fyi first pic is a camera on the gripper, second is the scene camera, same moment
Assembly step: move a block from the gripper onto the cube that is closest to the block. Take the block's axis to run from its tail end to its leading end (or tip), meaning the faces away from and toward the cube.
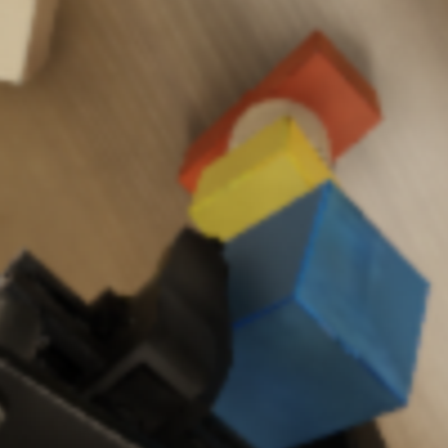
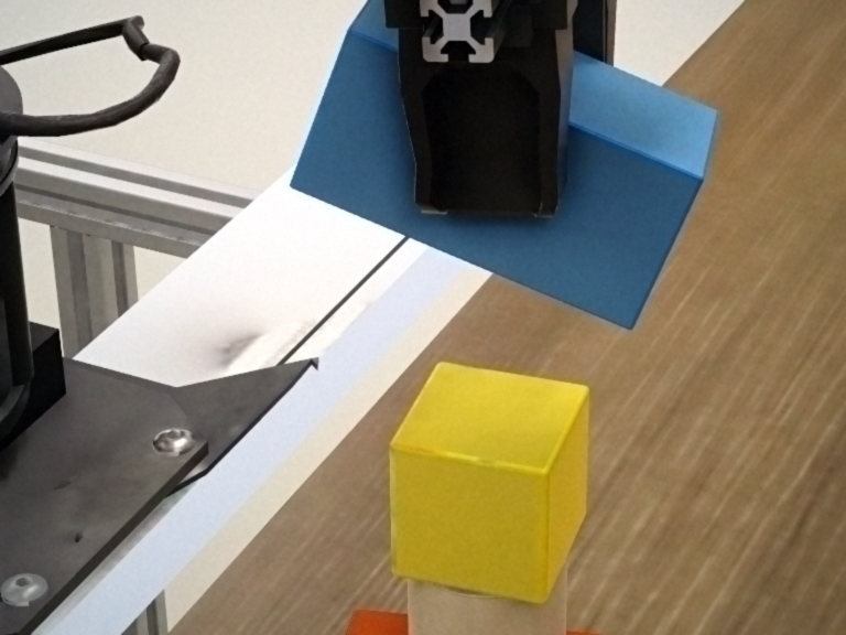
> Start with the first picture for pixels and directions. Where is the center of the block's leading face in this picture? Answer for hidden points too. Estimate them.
(266, 293)
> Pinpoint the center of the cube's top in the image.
(269, 227)
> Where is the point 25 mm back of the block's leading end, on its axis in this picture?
(231, 386)
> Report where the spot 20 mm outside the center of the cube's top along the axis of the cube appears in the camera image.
(265, 263)
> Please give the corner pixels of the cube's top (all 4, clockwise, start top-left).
(184, 213), (284, 146), (354, 241), (255, 302)
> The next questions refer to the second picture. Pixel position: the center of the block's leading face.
(476, 223)
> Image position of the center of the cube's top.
(491, 414)
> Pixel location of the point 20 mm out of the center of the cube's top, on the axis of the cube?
(491, 318)
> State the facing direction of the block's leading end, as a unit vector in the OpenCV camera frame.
[-0.34, 0.81, 0.48]
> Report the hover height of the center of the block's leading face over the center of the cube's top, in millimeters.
39.2 mm
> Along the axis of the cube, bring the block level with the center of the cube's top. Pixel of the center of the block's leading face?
(476, 415)
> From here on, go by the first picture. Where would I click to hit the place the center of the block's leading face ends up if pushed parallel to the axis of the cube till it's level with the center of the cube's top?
(274, 217)
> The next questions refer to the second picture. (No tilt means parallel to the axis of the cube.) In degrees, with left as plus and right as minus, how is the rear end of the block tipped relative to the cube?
-20°
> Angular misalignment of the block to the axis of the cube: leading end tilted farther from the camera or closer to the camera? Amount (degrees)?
closer, 1°
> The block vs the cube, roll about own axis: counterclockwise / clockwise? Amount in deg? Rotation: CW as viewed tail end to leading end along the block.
counterclockwise, 5°
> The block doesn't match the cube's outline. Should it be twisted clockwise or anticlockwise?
clockwise
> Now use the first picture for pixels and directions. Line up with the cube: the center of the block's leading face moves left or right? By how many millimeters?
left, 1.0 mm
